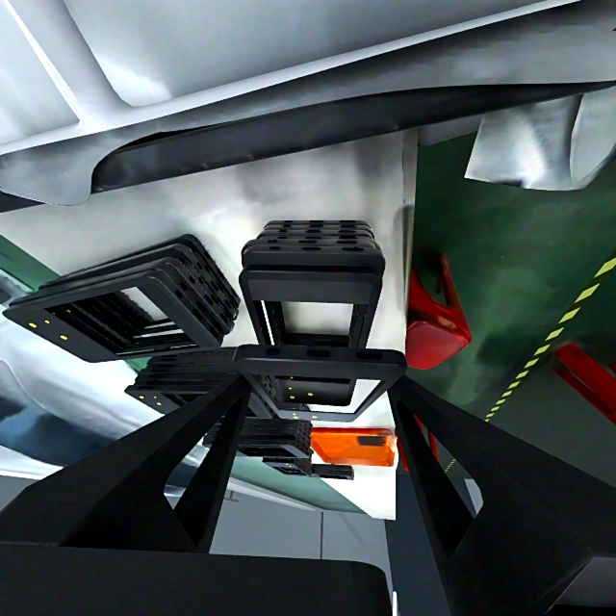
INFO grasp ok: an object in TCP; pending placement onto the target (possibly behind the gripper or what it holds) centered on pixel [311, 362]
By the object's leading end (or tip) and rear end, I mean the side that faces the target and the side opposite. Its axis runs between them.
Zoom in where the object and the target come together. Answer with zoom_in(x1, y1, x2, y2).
zoom_in(160, 210, 510, 560)
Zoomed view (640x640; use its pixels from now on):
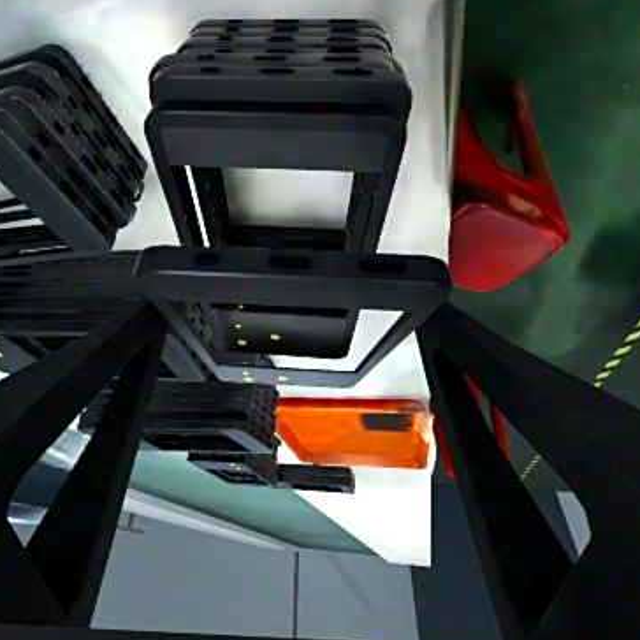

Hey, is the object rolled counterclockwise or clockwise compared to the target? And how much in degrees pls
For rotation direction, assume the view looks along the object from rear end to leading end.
1° clockwise

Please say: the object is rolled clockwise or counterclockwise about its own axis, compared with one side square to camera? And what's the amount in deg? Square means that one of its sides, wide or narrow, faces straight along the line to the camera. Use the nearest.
0°

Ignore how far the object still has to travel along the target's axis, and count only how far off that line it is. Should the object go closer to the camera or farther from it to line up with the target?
Closer

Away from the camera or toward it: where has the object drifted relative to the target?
Away from it

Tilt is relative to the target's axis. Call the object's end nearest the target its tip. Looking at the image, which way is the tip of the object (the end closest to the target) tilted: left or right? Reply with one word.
left

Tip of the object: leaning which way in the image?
Left

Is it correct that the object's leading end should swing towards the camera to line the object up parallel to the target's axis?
no

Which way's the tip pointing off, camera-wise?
Toward the camera.

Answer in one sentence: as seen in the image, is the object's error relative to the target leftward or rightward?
Its error is rightward.

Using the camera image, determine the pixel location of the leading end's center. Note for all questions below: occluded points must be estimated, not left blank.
[287, 336]

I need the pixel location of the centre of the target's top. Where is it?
[276, 278]

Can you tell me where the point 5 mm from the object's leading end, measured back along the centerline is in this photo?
[287, 350]

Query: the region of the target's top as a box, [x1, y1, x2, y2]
[133, 109, 416, 361]

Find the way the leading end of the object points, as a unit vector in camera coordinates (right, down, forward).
[0.05, -0.81, 0.59]

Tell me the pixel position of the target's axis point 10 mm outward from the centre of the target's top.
[274, 300]

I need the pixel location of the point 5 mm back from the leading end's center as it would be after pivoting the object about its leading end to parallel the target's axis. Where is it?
[286, 349]

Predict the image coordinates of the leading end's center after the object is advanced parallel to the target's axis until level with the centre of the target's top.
[289, 295]
